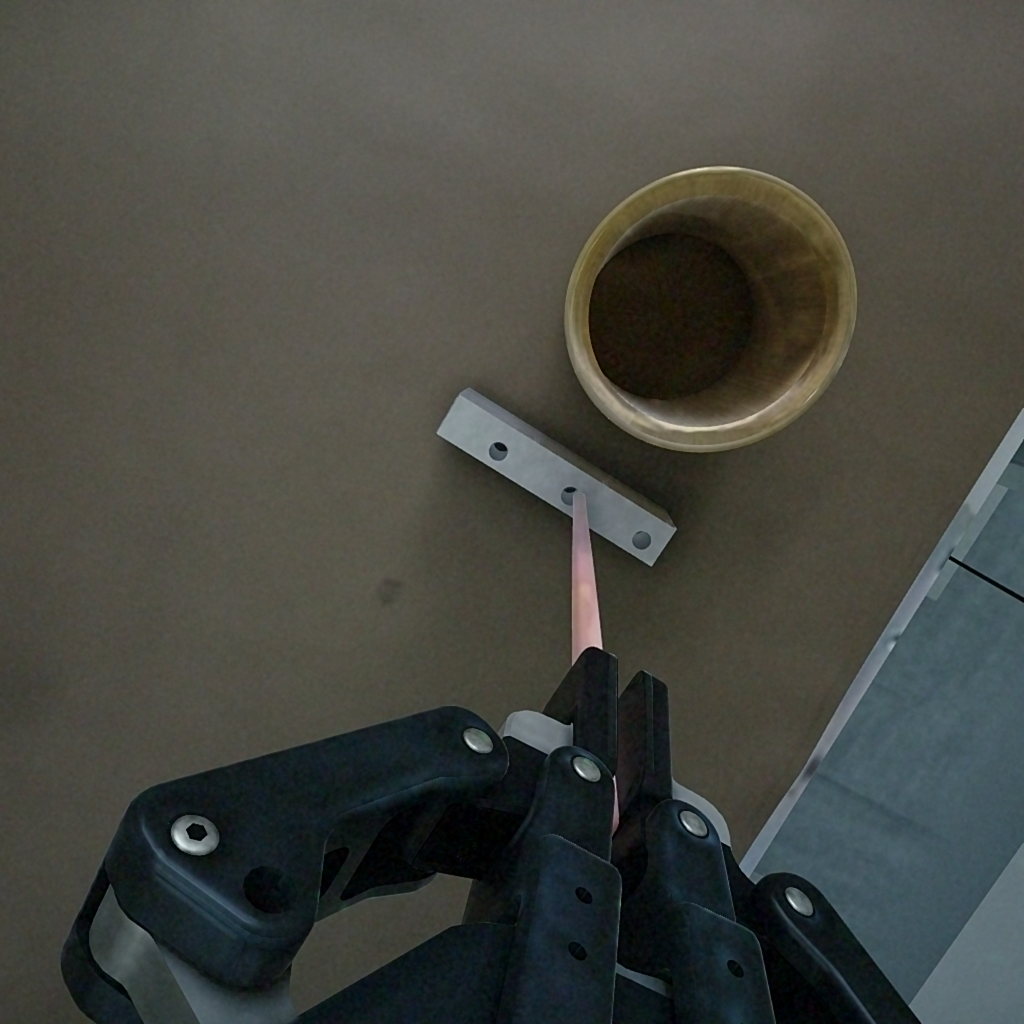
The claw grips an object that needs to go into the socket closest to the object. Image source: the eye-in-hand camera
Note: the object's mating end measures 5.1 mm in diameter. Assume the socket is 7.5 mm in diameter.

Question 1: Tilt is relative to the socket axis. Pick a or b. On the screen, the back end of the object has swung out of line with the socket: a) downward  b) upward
a
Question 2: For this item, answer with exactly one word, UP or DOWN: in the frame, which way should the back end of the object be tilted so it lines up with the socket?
UP
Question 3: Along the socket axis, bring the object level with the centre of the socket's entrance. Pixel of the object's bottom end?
x=578, y=495
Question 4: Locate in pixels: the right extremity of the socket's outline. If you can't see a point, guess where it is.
x=580, y=496
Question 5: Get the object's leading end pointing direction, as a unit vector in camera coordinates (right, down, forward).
[0.05, -0.26, 0.96]
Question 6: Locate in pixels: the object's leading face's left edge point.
x=573, y=496
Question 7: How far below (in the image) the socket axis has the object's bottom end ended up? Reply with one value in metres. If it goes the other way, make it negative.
0.000
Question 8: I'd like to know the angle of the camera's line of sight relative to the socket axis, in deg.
10°
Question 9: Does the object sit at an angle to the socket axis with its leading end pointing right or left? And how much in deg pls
0°
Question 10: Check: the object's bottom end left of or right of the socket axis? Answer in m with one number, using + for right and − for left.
+0.003
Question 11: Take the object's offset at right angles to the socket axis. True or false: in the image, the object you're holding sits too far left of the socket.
False
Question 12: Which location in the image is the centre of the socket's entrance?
x=570, y=496
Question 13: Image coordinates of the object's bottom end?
x=579, y=496
